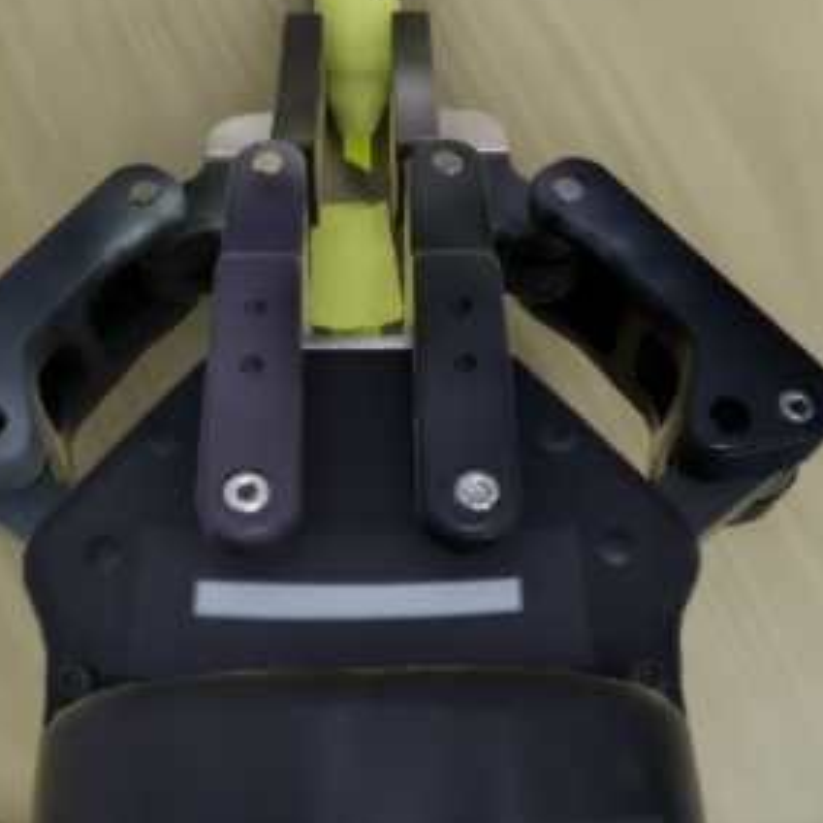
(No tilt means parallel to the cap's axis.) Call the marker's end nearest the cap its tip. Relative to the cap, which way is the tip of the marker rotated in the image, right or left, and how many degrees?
Left, 3 degrees
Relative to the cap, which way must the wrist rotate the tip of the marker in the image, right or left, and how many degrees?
Right, 3 degrees
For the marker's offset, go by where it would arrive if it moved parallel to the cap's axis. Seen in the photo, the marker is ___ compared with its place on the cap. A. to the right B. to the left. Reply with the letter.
A
